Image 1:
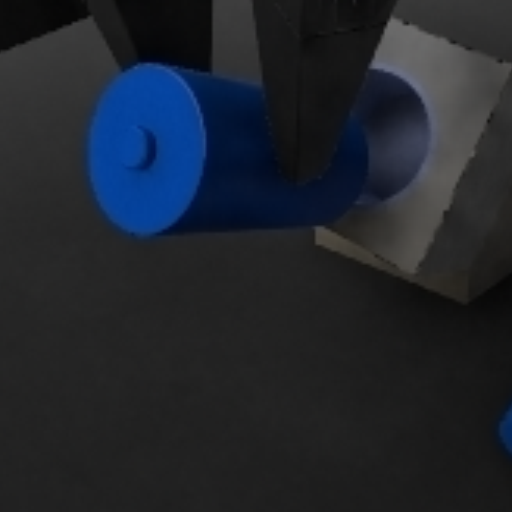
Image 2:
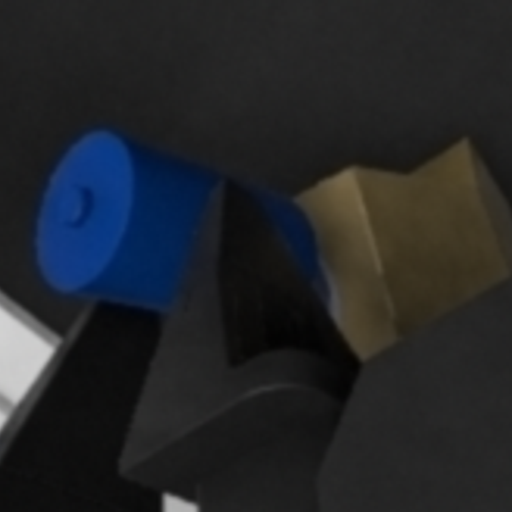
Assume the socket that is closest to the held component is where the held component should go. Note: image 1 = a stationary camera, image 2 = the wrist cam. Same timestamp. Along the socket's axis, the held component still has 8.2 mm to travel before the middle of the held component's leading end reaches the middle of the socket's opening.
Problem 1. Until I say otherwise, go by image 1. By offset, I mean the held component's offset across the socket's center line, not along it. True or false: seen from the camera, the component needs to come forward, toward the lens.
True
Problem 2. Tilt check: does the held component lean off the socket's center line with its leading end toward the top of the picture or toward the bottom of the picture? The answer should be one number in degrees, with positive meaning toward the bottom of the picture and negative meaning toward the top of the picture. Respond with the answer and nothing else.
-5
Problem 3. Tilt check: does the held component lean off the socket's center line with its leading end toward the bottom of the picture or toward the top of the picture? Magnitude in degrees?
Up, 5°
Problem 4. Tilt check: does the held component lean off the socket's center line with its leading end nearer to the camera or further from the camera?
Nearer
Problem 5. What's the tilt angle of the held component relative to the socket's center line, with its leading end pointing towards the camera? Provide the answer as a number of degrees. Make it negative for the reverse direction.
8
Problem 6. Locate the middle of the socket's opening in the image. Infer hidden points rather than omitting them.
x=365, y=136
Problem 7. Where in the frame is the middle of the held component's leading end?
x=314, y=161
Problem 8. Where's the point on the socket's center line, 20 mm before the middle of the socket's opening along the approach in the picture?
x=333, y=126
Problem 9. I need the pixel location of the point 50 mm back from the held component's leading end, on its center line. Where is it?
x=173, y=151
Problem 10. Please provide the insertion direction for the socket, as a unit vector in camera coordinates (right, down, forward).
[0.42, 0.07, 0.90]
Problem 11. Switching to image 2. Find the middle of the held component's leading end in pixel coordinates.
x=267, y=260
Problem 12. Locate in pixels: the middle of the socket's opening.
x=283, y=310
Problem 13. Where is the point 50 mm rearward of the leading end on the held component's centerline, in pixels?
x=112, y=216
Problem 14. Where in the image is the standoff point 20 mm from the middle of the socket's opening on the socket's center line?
x=223, y=311
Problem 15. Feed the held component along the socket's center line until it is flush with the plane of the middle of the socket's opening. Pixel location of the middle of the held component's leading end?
x=290, y=261
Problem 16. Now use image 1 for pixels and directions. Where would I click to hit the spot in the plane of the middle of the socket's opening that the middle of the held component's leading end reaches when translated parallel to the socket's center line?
x=327, y=164
